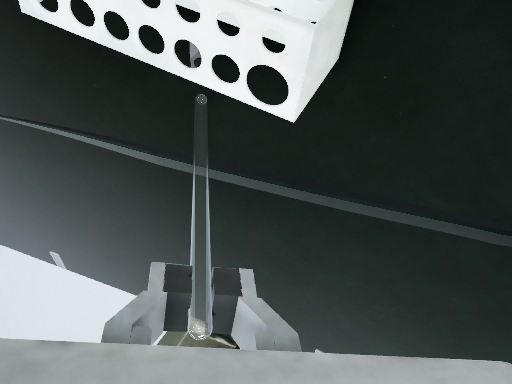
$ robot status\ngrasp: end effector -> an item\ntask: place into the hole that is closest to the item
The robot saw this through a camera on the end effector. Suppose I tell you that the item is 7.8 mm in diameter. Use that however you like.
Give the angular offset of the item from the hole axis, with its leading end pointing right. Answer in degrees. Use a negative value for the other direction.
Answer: +1

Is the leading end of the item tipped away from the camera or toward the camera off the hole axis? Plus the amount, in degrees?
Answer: toward, 1°

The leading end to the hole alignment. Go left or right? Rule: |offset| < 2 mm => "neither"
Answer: neither
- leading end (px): (200, 98)
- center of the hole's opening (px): (199, 62)
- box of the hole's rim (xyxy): [193, 57, 204, 68]
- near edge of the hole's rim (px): (199, 57)
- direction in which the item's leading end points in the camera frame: [-0.09, -0.53, 0.84]
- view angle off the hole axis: 17°
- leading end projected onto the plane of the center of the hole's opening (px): (198, 62)
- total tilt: 2°
